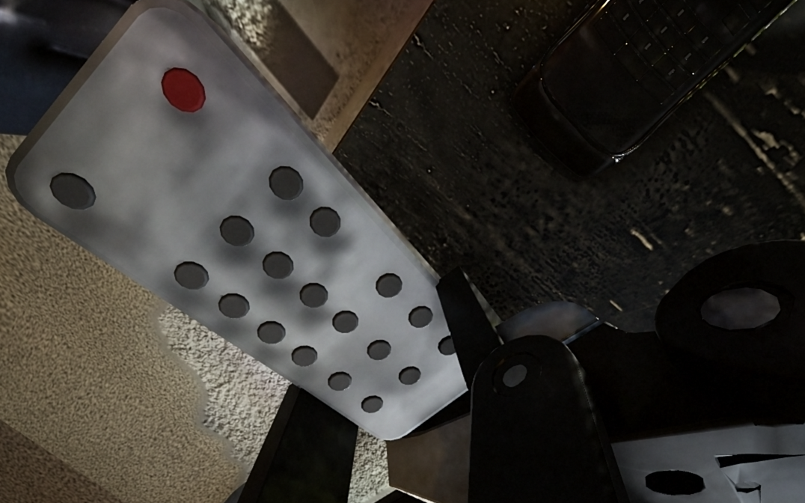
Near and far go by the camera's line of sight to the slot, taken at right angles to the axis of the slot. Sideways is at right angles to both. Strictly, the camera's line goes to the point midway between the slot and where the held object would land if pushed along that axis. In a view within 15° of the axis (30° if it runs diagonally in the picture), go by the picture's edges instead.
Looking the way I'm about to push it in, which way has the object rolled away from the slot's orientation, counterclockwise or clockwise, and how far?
Counterclockwise, 11°.

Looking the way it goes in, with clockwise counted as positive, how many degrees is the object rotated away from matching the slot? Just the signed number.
-11

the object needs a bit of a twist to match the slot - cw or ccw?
cw

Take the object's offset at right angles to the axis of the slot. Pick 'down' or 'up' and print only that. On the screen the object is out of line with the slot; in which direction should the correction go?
up

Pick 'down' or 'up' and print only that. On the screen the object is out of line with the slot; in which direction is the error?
down

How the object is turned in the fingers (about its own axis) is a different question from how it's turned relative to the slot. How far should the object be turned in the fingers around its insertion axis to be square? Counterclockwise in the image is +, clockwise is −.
-6°

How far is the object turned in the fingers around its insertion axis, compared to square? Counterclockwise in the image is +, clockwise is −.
6°

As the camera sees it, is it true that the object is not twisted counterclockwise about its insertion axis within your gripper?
No

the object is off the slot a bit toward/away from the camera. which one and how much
toward, 10 mm

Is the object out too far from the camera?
No

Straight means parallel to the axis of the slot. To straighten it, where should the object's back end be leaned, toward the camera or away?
It should be leaned toward the camera.

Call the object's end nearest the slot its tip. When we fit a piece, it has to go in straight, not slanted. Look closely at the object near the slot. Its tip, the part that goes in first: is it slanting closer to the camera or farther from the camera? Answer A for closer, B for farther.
A
